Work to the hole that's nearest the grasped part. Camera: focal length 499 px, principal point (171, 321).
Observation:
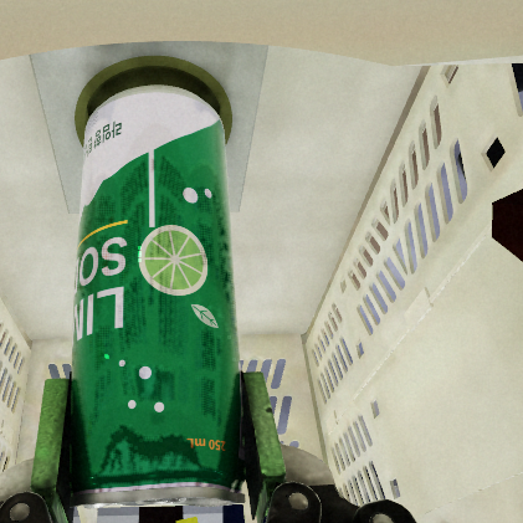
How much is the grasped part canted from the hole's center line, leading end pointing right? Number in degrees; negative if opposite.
0
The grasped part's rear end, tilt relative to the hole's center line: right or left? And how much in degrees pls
0°
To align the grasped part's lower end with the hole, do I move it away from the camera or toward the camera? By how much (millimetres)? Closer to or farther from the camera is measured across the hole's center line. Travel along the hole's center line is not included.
away, 5.3 mm
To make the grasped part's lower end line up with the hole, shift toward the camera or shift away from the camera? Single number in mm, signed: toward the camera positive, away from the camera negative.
-5.3
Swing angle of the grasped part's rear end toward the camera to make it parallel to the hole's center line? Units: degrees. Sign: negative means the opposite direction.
10
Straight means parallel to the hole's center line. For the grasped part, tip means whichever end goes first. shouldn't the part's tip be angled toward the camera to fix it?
no
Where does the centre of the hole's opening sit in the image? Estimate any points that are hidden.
(154, 127)
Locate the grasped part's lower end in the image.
(155, 127)
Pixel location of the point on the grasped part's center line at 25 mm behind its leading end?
(155, 183)
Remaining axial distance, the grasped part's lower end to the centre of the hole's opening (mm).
6.6 mm
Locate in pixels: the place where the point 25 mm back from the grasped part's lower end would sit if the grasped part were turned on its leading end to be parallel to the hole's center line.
(155, 174)
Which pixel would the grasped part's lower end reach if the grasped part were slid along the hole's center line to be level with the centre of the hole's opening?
(154, 116)
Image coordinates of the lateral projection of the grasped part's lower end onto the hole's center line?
(154, 139)
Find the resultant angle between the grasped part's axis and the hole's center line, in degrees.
10°
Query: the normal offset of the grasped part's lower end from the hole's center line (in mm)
5.3 mm
